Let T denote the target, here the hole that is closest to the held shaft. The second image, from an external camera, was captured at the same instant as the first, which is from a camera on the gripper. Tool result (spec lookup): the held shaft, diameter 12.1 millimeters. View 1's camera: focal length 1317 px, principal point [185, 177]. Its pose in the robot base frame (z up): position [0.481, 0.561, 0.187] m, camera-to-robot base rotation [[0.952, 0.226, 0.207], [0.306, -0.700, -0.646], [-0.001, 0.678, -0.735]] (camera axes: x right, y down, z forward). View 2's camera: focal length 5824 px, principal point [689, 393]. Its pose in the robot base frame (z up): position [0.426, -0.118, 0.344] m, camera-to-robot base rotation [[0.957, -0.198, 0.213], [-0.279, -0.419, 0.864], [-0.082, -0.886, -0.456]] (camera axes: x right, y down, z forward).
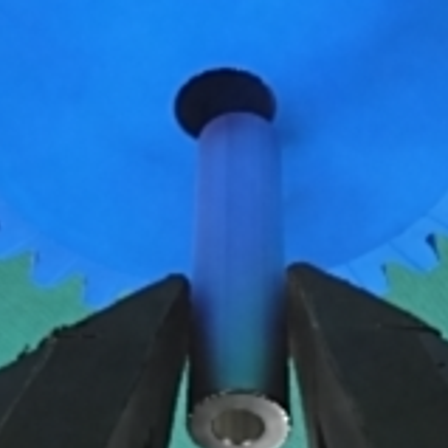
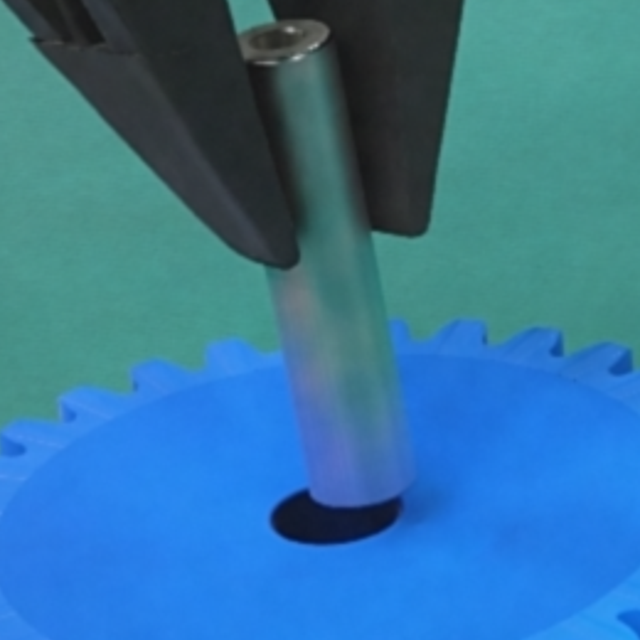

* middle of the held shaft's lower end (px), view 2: [364, 485]
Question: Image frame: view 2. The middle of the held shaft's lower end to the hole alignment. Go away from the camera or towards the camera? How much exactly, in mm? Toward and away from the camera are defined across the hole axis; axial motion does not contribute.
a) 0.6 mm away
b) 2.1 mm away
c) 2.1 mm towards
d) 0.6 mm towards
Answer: b
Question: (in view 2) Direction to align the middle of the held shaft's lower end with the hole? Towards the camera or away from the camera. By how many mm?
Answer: 2.1 mm away
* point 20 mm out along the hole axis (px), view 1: [227, 203]
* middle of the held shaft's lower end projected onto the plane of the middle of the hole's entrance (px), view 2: [368, 517]
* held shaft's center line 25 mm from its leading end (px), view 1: [238, 260]
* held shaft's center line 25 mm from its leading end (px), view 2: [323, 280]
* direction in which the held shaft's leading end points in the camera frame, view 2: [0.15, 0.90, 0.41]
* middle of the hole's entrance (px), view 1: [224, 108]
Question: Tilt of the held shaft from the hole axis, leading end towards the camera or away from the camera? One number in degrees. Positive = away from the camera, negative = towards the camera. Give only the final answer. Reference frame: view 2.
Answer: -3
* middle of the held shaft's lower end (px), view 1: [239, 144]
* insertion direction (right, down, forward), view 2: [0.08, 0.89, 0.46]
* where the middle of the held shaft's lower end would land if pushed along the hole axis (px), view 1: [238, 126]
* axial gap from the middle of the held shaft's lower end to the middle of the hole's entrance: 4.0 mm
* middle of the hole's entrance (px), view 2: [336, 512]
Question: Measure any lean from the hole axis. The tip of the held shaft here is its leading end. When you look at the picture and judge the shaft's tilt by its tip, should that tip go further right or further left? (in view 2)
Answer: The tip should go further left.
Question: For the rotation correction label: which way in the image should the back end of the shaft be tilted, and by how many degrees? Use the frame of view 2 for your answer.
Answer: Right, 4°
